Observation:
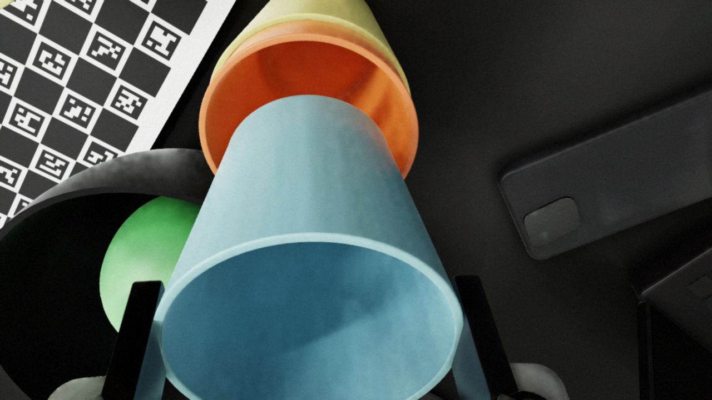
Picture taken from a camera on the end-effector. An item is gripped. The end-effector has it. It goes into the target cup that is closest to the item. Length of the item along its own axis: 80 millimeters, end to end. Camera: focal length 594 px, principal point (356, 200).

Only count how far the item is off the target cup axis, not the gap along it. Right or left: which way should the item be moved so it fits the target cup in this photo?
left
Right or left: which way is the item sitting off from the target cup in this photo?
right
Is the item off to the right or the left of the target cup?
It's off to the right.
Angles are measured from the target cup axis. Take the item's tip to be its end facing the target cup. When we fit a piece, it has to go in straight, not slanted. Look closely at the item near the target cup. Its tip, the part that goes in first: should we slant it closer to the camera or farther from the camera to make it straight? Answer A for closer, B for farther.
B
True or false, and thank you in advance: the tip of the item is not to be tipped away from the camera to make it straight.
False
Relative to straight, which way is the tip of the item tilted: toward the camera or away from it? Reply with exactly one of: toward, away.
toward
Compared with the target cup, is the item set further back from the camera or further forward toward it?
Further back
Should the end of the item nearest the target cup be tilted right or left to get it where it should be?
right
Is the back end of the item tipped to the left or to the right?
right
